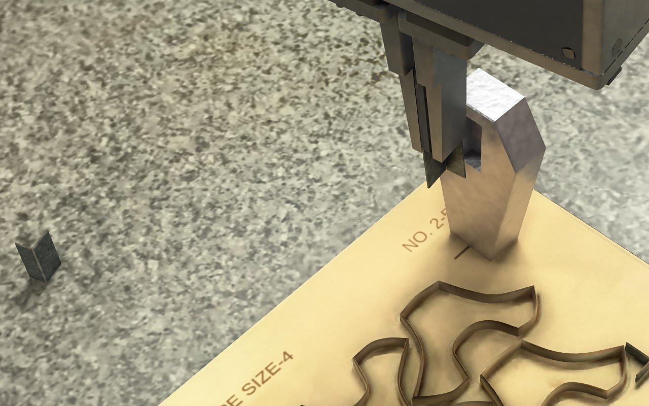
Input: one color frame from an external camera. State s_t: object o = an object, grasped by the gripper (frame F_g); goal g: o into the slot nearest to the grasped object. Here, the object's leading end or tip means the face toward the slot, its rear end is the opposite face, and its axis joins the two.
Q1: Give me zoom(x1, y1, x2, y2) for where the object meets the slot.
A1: zoom(380, 60, 510, 190)
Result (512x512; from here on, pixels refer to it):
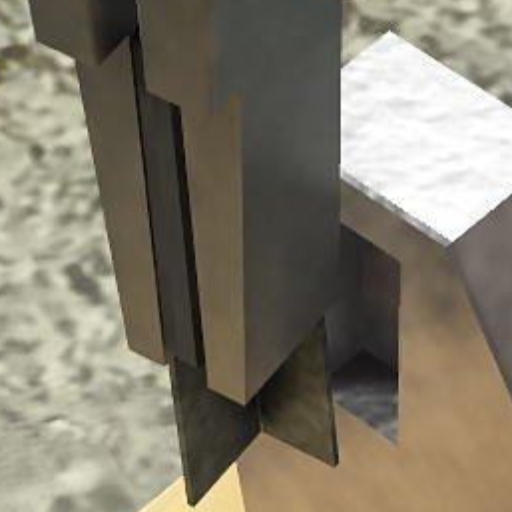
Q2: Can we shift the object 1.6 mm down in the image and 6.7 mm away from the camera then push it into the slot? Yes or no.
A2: No. Swing the object's rear end 8° up in the image, pivoting on its leading end. Twist it 2° clockwise, as seen from its rear end. Then make that move, and guide it straight in.
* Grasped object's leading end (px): (289,358)
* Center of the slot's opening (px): (355,326)
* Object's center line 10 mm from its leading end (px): (228,427)
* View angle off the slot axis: 60°
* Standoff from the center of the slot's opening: 11.5 mm
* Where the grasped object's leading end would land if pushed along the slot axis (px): (372,291)
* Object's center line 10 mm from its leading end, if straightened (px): (216,417)
